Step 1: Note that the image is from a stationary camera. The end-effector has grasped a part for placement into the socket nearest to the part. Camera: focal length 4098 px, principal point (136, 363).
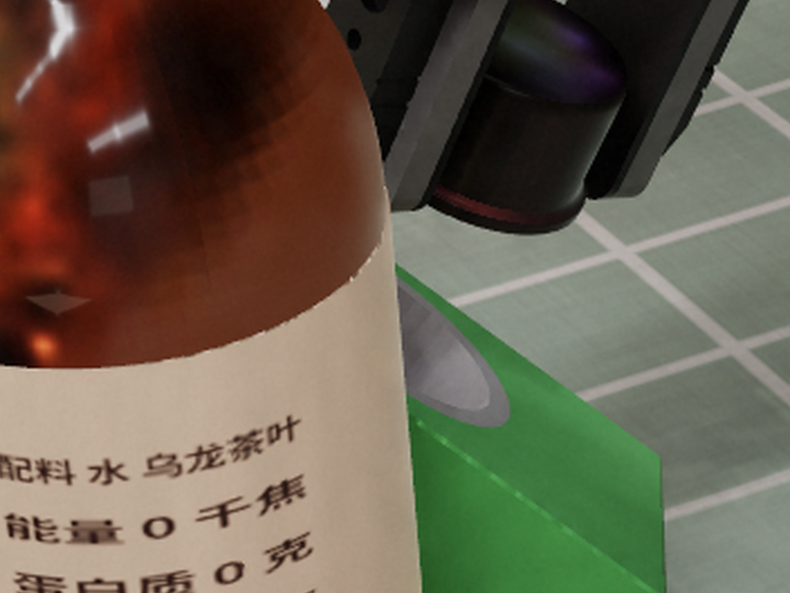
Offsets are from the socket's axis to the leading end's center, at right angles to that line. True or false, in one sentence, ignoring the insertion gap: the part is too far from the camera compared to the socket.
True, it is too far from the camera.
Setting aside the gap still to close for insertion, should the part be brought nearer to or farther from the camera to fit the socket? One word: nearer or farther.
nearer
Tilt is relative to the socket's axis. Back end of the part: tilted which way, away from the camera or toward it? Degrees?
Toward the camera, 14°
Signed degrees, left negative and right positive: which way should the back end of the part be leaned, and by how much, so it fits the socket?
+11°
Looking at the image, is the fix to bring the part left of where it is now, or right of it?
The fix is to bring it right.
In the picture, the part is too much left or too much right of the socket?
Too much left
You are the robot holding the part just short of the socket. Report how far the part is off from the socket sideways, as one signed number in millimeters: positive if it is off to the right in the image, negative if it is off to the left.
-5.2 mm
